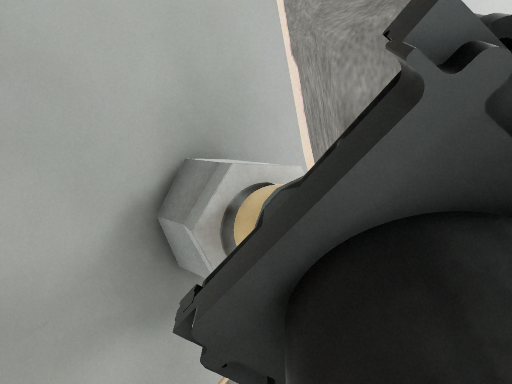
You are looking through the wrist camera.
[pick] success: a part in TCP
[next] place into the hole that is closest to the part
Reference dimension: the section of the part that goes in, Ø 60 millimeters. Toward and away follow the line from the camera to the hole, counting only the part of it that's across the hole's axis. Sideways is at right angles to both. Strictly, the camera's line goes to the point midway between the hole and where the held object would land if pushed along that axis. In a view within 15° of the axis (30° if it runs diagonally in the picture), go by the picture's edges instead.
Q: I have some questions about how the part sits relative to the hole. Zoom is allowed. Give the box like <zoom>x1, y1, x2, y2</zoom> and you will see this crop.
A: <zoom>180, 140, 360, 320</zoom>
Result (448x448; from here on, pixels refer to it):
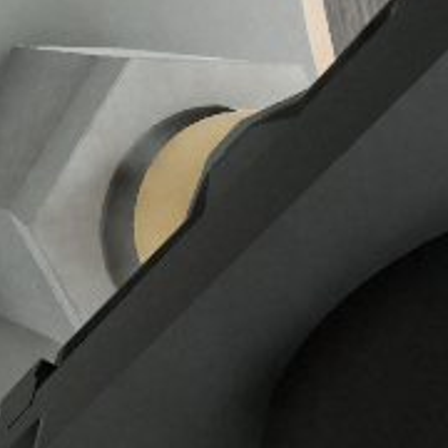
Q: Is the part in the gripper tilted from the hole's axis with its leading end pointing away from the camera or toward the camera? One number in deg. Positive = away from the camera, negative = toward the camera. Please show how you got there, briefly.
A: If it were straight, the part would be seen about 28° from end-on
It's seen about 28° from end-on
Its back end leans 28 - 28 = 0°
=> 0
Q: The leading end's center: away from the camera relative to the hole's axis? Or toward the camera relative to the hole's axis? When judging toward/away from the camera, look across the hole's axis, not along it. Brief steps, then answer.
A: Leading end at (231, 216), hole at (212, 221)
Gap along the axis ≈ 5.8 mm
Pushed straight in, it lands at (222, 212)
Its miss has a component of 5.9 px away from the camera
Scale that way ≈ 3.21 px/mm
Offset = 5.9 / 3.21 = 1.8 mm
=> away
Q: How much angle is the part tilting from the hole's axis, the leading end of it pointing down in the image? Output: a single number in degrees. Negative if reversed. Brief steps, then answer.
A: Leading end at (231, 216)
10 mm back along its center line: (247, 223)
If it were straight, that would be at (248, 223)
The difference has a component of 0.4 px down in the image
At about 3.82 px/mm, that's 0.4 / 3.82 = 0.1 mm
Its back end leans asin(0.1 / 10) = 1° that way, so its leading end points up in the image
=> -1
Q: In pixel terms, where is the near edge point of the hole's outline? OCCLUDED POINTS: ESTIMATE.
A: (111, 178)
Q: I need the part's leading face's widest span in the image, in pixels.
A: 210 px
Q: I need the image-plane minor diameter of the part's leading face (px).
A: 186 px
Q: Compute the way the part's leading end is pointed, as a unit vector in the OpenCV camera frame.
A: [-0.38, -0.10, 0.92]
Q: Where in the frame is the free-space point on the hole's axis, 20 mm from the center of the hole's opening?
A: (244, 236)
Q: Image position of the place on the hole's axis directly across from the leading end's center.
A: (221, 225)
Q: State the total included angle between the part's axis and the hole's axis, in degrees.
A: 1 deg
